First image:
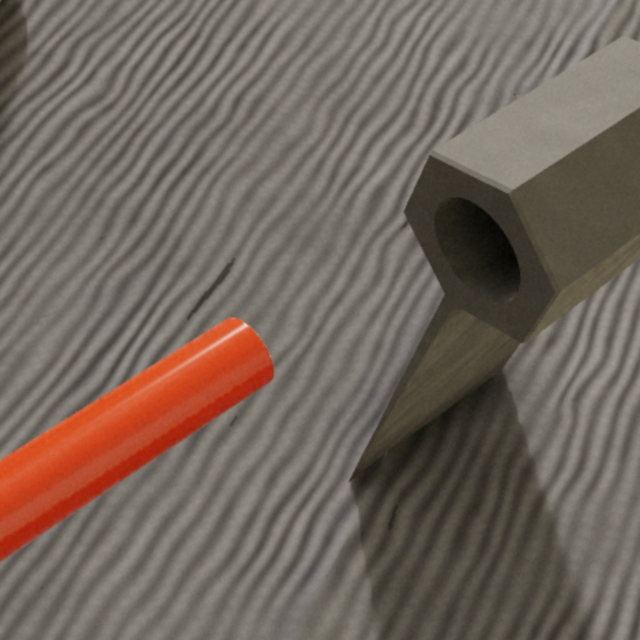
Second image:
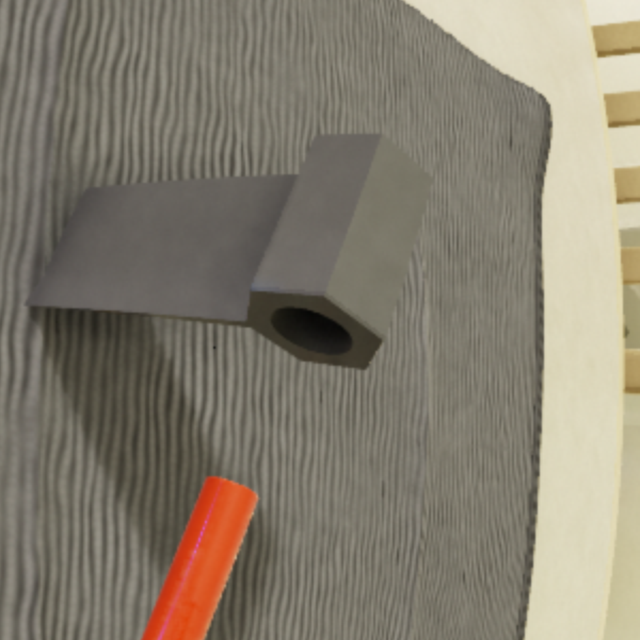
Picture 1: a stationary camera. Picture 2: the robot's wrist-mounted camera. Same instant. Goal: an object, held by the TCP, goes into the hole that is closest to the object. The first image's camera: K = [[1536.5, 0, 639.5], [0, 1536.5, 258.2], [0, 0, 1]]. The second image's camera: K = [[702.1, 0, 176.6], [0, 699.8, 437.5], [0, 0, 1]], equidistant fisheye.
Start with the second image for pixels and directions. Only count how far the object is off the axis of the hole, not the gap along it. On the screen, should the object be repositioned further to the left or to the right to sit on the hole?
It should be repositioned further to the right.
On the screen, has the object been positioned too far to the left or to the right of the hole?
It has been positioned too far to the left.
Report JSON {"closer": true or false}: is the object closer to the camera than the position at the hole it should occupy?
{"closer": true}
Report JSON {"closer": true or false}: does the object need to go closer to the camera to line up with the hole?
{"closer": false}
